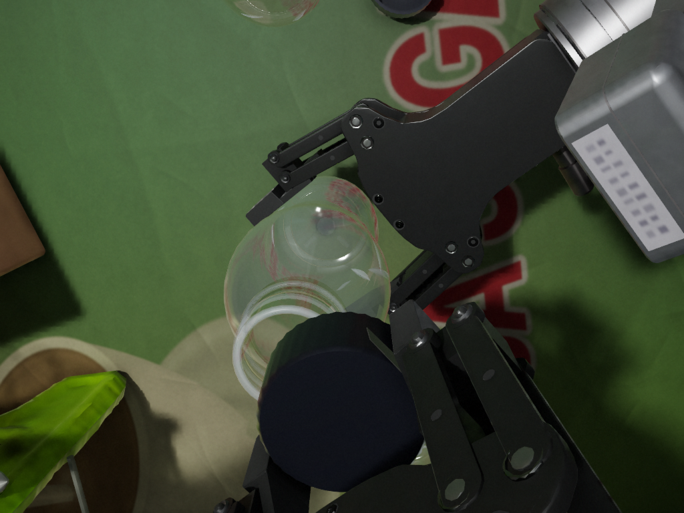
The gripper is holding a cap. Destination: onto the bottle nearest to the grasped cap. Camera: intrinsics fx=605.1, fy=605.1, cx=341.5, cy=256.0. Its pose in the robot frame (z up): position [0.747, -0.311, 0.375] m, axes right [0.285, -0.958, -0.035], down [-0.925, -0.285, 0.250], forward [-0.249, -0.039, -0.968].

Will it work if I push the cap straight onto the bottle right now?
No. Tilt the cap's back end 5.1° toward the camera, pivoting on its leading end. Move the cap 16.2 mm left and 7.1 mm away from the camera. Then push it straight on.
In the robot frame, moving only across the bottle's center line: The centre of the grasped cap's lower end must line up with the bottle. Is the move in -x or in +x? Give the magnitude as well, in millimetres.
-x, 8.9 mm
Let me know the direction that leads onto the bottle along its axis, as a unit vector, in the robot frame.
[0.00, 0.00, -1.00]
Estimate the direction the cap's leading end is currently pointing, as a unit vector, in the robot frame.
[0.09, 0.04, -1.00]
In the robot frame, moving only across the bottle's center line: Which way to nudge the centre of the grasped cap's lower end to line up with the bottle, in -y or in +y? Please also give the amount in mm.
+y, 15.3 mm
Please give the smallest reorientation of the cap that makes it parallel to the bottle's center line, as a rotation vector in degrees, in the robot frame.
[-2, 5, 0]
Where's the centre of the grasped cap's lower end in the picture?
(344, 383)
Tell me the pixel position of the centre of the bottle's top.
(288, 360)
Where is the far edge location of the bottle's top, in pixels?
(279, 411)
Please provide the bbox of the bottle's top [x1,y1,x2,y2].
[232, 308, 343, 411]
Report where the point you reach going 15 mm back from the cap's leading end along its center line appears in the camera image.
(343, 417)
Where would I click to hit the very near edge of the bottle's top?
(297, 307)
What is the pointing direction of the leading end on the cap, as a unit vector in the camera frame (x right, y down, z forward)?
[0.02, -0.34, 0.94]
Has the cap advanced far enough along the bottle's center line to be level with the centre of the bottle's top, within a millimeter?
no
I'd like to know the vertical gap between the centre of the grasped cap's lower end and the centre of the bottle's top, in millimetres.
22.2 mm
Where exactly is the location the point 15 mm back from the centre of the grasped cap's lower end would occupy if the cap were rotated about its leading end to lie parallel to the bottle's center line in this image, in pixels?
(342, 412)
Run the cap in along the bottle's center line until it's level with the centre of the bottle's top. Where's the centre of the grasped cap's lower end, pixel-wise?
(346, 348)
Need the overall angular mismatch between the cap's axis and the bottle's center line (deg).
5.4°
